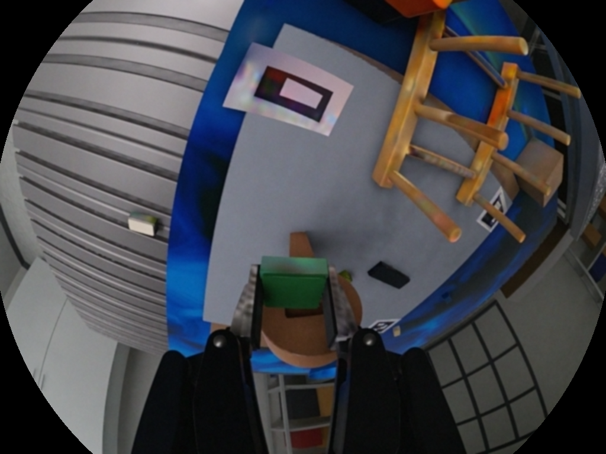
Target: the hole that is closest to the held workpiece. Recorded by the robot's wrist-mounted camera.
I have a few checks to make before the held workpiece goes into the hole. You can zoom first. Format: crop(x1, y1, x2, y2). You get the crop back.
crop(200, 240, 360, 400)
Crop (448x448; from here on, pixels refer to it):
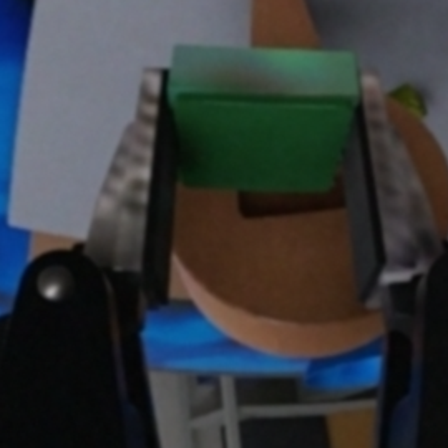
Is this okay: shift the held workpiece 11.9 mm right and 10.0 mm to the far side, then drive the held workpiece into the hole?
Not yet. Tilt the held workpiece's rear end 4° left, pivoting on its leading end. Roll it 6° counterclockwise, as seen from its rear end. Then make that move, and push it straight in.
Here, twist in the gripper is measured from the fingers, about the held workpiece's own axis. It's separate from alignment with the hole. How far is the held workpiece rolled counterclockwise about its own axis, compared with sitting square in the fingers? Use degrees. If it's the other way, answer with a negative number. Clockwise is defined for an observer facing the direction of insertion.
-1
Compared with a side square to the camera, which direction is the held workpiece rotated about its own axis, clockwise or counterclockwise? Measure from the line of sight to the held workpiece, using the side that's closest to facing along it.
counterclockwise
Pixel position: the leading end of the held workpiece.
(255, 170)
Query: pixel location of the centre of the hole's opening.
(308, 184)
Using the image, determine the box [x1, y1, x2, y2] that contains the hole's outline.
[233, 151, 385, 219]
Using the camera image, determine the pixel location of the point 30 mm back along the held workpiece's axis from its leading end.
(264, 80)
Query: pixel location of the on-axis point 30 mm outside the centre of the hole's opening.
(314, 114)
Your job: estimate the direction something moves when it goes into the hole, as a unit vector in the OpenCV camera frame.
[-0.01, 0.77, 0.63]
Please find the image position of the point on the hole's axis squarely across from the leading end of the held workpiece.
(312, 132)
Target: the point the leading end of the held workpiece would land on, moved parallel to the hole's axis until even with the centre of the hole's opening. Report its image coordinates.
(258, 219)
